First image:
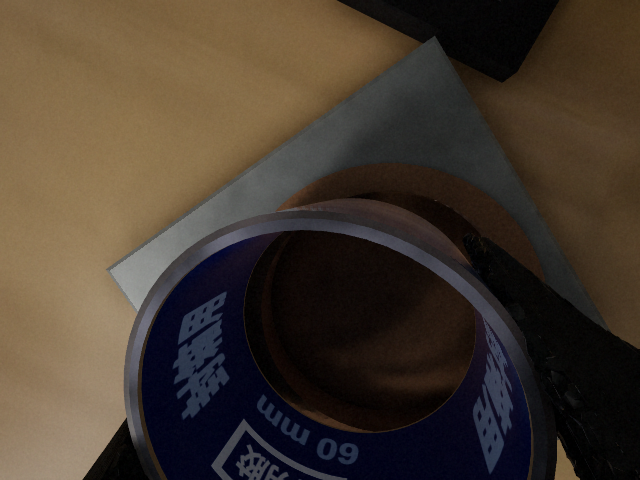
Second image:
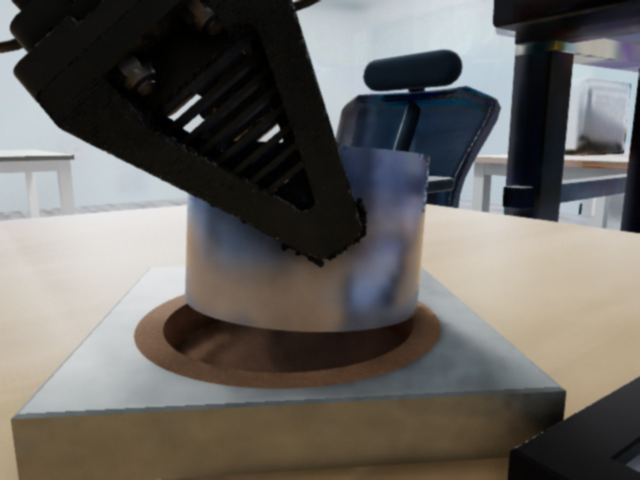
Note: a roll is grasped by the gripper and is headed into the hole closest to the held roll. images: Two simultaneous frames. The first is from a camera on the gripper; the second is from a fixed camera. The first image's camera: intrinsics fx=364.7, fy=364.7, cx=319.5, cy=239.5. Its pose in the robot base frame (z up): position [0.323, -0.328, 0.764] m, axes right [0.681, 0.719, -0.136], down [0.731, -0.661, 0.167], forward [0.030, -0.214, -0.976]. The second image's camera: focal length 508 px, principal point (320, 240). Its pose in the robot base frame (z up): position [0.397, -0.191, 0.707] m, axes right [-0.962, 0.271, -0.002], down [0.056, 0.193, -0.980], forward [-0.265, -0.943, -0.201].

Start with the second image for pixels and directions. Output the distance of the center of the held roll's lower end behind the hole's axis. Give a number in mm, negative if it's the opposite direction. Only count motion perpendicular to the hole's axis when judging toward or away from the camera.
10

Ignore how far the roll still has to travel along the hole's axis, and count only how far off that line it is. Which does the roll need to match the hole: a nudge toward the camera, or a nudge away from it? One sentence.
It needs a nudge toward the camera.
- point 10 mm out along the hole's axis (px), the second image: (289, 289)
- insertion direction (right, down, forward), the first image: [0.14, -0.17, 0.98]
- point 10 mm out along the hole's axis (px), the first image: (385, 331)

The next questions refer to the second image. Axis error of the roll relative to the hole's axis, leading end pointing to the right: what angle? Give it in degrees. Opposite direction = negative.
-4
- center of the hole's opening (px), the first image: (384, 319)

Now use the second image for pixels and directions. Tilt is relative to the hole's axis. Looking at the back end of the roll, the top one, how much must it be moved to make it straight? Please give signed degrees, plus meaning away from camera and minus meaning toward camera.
-4°

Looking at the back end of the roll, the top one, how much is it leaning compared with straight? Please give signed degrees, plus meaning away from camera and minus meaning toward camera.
+4°
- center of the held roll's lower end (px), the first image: (351, 325)
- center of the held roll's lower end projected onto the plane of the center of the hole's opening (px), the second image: (302, 307)
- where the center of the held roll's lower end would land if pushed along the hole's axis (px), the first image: (352, 320)
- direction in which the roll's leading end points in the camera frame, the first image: [0.23, -0.15, 0.96]
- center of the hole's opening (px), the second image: (290, 317)
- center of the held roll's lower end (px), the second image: (302, 297)
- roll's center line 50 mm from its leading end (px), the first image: (314, 419)
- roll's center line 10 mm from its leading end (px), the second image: (303, 270)
